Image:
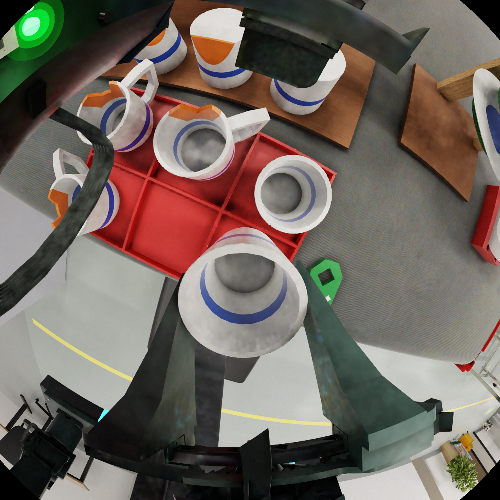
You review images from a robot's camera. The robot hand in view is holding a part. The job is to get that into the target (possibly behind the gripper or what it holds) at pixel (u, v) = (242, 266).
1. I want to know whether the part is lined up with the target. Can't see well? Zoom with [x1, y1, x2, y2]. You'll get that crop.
[120, 110, 410, 400]
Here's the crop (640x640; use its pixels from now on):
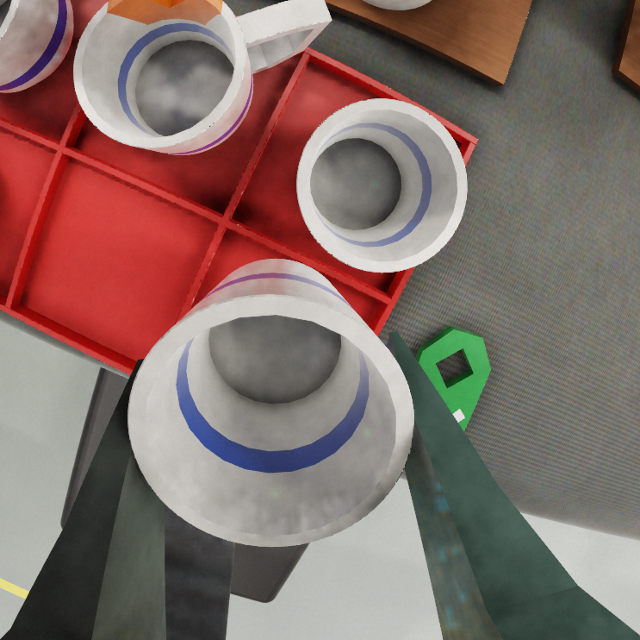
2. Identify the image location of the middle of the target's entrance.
[269, 344]
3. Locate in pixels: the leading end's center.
[275, 330]
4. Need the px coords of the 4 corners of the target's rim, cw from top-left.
[225, 226], [388, 304], [308, 446], [157, 381]
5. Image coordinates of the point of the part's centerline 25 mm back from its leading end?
[274, 359]
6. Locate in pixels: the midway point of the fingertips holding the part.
[268, 359]
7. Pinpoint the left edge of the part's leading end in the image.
[202, 328]
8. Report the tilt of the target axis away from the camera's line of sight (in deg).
19
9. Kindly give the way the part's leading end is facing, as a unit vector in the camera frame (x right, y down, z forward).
[-0.01, -0.25, 0.97]
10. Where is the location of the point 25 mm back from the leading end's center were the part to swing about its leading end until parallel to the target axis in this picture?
[275, 360]
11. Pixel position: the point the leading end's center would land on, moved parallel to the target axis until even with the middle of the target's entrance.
[275, 289]
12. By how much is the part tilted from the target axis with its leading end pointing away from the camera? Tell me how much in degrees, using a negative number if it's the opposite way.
0
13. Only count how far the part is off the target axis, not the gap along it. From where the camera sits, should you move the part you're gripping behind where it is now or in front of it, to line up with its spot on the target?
Behind
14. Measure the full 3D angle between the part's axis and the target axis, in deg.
1
